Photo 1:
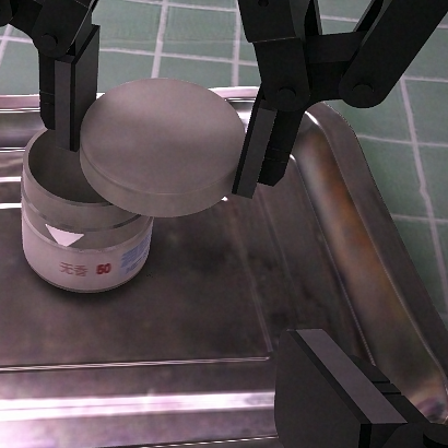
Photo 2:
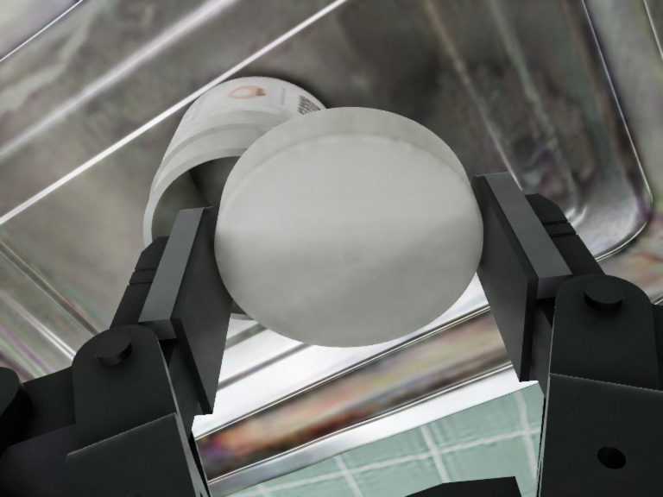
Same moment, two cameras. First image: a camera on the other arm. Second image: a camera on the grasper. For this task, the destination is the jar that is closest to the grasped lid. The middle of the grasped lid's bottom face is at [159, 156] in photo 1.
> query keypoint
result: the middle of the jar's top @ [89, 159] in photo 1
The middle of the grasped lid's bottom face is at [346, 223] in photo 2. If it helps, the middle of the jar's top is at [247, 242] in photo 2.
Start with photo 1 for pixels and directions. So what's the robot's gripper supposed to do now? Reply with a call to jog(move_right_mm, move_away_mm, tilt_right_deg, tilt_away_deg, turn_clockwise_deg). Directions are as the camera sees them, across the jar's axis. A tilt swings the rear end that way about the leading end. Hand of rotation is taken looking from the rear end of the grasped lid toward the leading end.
jog(-23.3, 0.9, 1, 4, 0)
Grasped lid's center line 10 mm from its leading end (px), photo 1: [162, 134]
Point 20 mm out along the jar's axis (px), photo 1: [92, 113]
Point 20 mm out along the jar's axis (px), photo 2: [237, 297]
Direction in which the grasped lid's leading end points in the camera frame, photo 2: [-0.03, -0.62, 0.79]
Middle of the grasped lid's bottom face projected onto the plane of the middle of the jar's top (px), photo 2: [345, 212]
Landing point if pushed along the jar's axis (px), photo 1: [158, 166]
